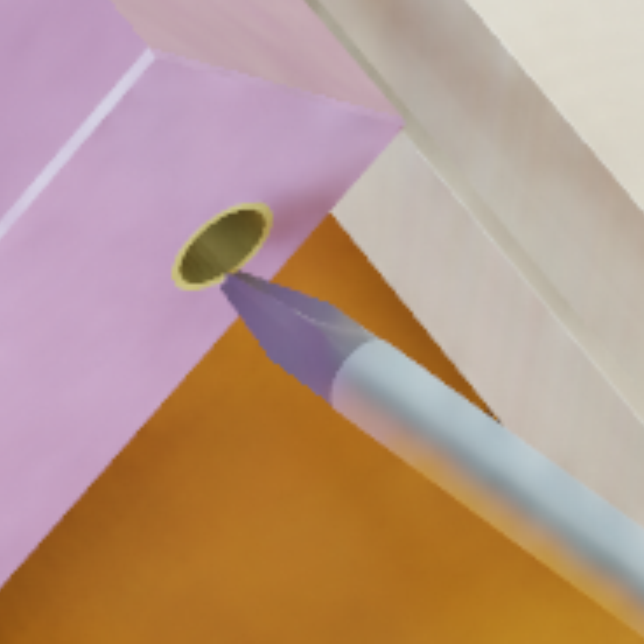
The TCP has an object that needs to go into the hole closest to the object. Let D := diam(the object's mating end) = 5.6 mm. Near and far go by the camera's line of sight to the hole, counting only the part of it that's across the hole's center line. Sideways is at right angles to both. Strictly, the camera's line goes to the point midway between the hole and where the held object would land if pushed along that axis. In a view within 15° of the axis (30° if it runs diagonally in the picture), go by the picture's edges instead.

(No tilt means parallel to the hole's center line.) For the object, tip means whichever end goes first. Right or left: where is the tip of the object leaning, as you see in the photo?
left

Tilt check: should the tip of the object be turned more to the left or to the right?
right

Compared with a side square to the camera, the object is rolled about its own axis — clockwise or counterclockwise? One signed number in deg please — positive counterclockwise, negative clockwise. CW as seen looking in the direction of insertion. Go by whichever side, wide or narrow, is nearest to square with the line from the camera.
27

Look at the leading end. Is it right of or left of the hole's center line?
left

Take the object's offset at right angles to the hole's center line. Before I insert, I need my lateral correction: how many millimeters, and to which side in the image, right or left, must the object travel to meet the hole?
1.0 mm, right

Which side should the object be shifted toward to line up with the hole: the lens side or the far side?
the far side

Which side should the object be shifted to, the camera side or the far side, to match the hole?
The far side, 2.6 mm.

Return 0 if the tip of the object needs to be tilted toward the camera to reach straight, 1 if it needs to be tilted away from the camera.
0

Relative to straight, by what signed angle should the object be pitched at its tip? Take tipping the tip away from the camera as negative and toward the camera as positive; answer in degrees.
+7°

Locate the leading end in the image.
(229, 279)

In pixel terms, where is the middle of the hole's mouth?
(222, 246)

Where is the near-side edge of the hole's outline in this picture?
(206, 227)

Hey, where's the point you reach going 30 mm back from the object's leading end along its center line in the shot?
(542, 508)

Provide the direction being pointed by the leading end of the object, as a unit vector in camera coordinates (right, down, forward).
[-0.66, -0.50, 0.56]

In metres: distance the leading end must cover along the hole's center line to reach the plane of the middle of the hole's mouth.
0.0036 m

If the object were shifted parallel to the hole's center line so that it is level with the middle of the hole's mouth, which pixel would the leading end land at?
(198, 242)

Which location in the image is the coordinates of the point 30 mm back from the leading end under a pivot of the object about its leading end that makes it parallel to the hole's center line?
(487, 597)

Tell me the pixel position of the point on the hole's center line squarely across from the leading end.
(252, 283)

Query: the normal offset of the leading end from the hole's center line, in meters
0.0028 m
